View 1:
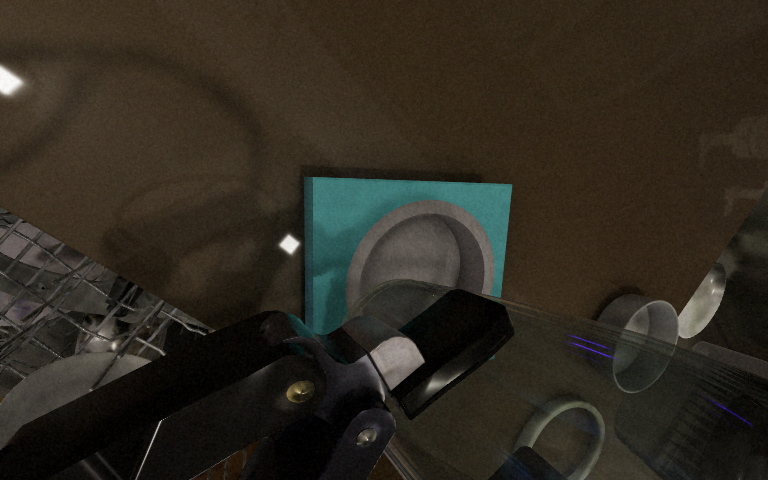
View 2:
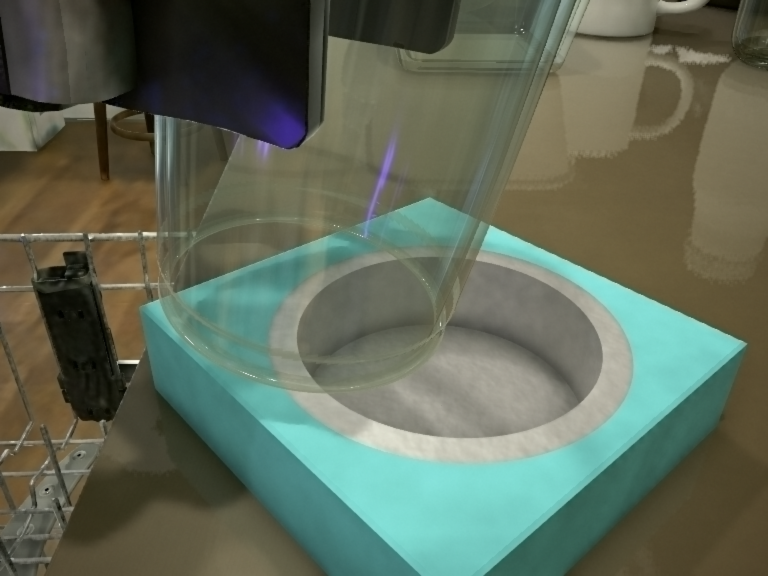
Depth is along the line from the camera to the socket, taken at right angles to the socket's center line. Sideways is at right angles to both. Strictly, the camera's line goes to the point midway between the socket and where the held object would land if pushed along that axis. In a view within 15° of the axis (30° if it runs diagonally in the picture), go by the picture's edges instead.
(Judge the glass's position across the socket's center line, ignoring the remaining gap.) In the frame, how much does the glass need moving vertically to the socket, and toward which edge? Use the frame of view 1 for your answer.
32.9 mm, toward the top edge

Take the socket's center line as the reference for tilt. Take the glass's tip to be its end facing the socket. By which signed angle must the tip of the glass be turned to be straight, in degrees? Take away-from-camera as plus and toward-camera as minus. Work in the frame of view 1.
+3.2°

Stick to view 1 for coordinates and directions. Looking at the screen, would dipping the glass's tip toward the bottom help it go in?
No

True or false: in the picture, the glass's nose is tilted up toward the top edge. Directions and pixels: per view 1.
False

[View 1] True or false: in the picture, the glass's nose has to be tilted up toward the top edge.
True
